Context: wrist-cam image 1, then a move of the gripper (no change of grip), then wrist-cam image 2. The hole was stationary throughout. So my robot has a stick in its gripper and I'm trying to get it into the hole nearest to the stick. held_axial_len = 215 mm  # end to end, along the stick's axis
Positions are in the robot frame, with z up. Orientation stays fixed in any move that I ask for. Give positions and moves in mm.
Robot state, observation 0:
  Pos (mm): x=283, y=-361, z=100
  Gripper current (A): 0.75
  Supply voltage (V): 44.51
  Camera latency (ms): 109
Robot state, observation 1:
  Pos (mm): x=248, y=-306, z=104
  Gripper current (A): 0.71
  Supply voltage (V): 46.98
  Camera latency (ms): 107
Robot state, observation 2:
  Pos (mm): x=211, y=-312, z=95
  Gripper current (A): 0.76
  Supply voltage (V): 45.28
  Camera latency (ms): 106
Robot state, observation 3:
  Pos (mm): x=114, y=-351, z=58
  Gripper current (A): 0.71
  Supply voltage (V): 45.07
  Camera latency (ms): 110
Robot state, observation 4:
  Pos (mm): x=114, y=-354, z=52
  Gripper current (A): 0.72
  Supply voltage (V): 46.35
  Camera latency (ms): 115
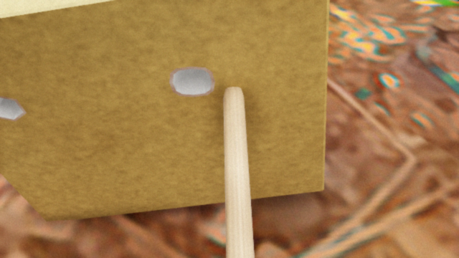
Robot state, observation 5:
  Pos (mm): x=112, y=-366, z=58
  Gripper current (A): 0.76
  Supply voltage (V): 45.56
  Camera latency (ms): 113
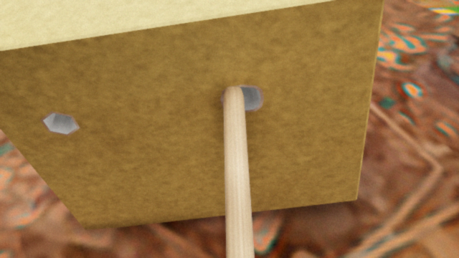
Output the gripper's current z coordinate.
58
